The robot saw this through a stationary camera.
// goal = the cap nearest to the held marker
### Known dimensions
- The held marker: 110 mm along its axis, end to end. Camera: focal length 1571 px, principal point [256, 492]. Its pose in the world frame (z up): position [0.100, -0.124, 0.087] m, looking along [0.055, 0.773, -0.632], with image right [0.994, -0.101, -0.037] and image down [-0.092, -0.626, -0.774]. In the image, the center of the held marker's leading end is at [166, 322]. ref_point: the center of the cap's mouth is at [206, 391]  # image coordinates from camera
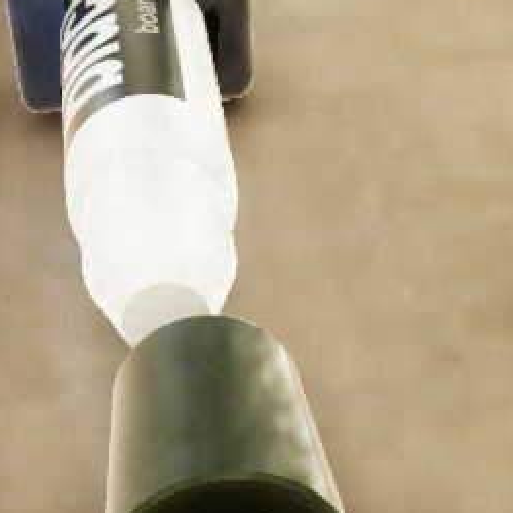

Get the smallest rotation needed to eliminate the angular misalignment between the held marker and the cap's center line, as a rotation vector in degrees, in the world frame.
[0, 0, 0]
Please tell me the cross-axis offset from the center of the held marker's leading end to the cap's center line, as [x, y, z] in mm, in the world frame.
[2.7, 0.0, 0.2]
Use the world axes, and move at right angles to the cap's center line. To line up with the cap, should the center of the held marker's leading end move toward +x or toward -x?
+x
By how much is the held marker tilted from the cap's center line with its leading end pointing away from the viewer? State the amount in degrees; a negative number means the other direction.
0
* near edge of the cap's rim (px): [197, 317]
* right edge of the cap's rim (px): [294, 381]
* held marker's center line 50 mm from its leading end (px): [139, 86]
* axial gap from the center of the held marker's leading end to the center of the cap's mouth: 11 mm
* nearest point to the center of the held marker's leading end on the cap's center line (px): [196, 317]
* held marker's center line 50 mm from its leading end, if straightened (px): [141, 83]
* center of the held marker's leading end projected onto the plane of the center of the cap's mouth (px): [174, 397]
